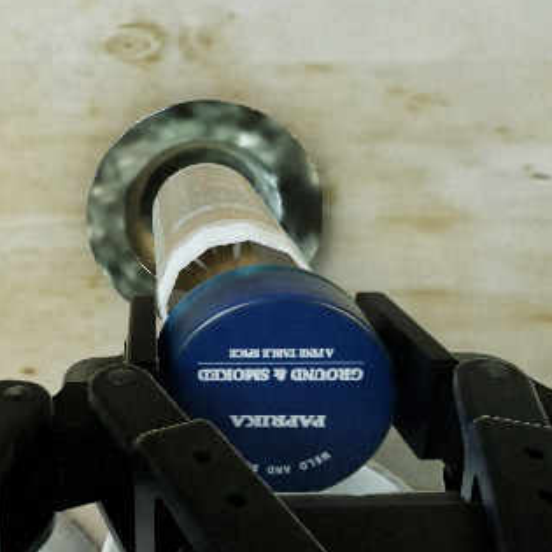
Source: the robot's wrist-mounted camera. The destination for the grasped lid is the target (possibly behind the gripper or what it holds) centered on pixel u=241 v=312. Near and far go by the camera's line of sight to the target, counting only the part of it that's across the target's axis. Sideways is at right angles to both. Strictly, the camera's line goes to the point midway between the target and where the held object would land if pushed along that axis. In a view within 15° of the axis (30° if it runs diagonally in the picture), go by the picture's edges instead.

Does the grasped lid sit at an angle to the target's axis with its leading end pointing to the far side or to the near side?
Near side
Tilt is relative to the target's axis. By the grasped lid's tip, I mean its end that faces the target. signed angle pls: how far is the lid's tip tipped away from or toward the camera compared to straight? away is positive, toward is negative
-2°
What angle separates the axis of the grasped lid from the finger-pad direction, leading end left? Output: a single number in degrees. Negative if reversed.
-1
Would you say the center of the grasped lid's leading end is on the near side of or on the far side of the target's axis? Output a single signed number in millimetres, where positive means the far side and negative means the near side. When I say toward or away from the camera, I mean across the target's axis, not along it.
-0.4
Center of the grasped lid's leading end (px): [262, 364]
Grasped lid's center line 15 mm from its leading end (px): [277, 401]
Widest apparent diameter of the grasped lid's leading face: 222 px
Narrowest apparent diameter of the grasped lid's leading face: 192 px
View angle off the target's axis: 26 deg
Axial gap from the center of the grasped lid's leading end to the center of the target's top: 31.1 mm
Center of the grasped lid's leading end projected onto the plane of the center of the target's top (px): [241, 310]
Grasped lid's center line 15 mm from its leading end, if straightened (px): [276, 399]
